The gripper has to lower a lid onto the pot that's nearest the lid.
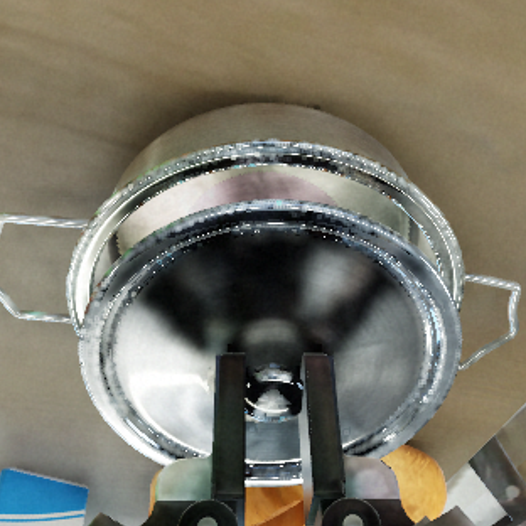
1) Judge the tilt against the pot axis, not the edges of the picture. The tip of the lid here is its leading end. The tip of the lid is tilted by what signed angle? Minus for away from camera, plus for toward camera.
-8°

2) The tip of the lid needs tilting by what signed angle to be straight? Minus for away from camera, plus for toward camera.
+8°

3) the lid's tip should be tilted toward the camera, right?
yes

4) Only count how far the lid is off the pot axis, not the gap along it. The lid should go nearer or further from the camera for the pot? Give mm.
Nearer, 10.3 mm.

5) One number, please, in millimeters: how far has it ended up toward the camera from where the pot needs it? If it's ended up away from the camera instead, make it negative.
-10.3 mm
